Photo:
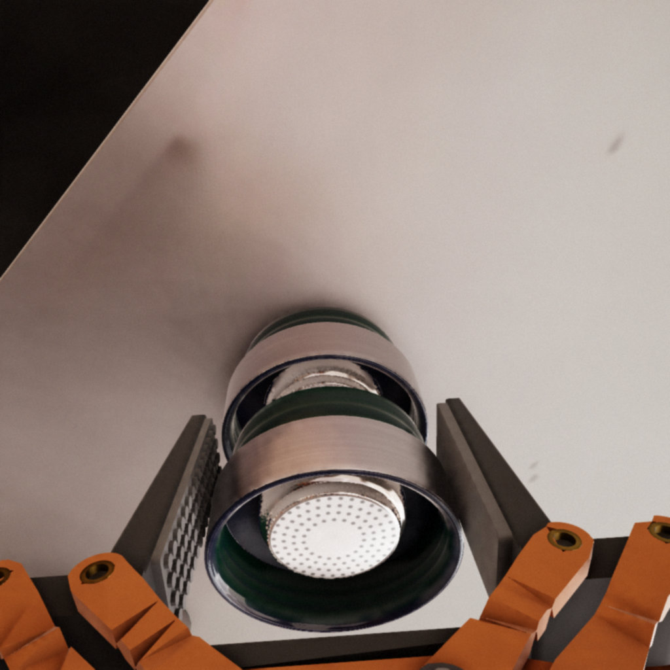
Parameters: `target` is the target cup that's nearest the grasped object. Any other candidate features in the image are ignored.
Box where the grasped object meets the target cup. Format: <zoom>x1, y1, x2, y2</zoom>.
<zoom>210, 240, 550, 580</zoom>
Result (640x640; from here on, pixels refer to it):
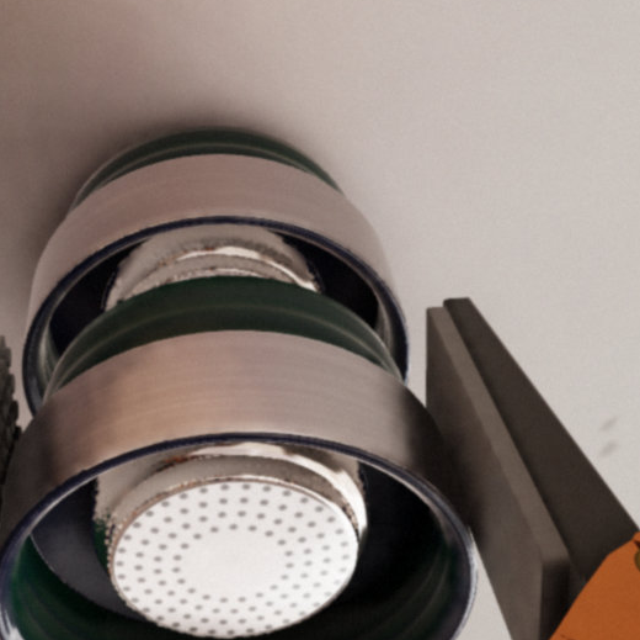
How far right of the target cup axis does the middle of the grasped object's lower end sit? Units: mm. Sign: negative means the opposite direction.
0.6
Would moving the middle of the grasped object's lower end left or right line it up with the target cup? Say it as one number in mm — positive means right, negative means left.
-0.6
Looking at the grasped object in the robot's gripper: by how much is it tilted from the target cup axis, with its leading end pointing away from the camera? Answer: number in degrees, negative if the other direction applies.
-0.7
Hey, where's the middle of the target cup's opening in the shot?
(218, 377)
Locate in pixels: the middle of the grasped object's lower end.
(224, 412)
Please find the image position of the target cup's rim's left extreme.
(32, 392)
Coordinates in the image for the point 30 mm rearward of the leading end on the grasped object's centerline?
(233, 563)
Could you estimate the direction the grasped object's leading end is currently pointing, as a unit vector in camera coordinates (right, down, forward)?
[-0.05, -0.55, 0.83]
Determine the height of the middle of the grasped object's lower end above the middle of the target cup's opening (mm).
8.4 mm
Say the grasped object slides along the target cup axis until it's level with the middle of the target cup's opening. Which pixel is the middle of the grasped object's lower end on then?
(221, 378)
